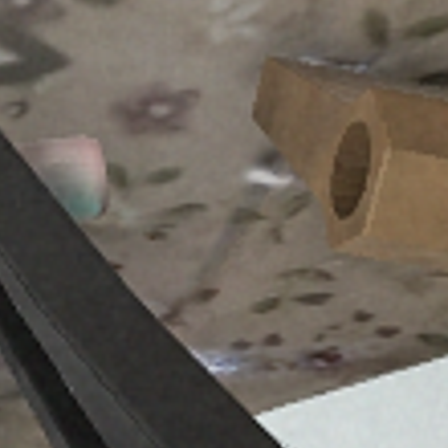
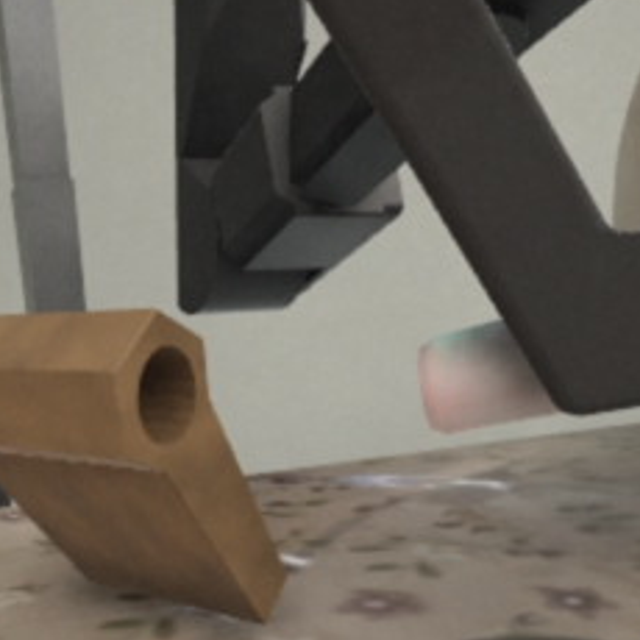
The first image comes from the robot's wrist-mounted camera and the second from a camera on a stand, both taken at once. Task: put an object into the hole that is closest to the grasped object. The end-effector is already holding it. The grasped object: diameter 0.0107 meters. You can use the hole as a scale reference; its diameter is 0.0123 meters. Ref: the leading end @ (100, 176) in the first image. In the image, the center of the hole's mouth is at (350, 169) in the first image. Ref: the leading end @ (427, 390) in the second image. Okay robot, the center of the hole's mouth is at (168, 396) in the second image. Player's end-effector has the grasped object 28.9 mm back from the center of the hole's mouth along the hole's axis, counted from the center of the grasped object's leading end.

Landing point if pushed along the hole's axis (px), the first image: (322, 216)

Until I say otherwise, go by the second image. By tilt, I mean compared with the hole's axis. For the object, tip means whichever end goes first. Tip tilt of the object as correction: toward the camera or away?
As correction, the tip should be tilted 8° away from the camera.

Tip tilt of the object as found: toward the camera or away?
As found, the tip is tilted 8° toward the camera.
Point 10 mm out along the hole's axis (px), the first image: (270, 154)
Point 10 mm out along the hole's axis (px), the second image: (236, 400)
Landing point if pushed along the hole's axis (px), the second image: (210, 383)

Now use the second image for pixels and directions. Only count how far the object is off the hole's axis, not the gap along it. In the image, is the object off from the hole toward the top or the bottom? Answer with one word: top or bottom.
top

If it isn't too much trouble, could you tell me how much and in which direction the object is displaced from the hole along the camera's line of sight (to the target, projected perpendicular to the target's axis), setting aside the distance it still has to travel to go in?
9.4 mm away from the camera
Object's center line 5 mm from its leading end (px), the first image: (61, 181)

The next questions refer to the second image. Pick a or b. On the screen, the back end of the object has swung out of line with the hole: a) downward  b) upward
b
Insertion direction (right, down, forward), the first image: [0.98, 0.18, 0.05]
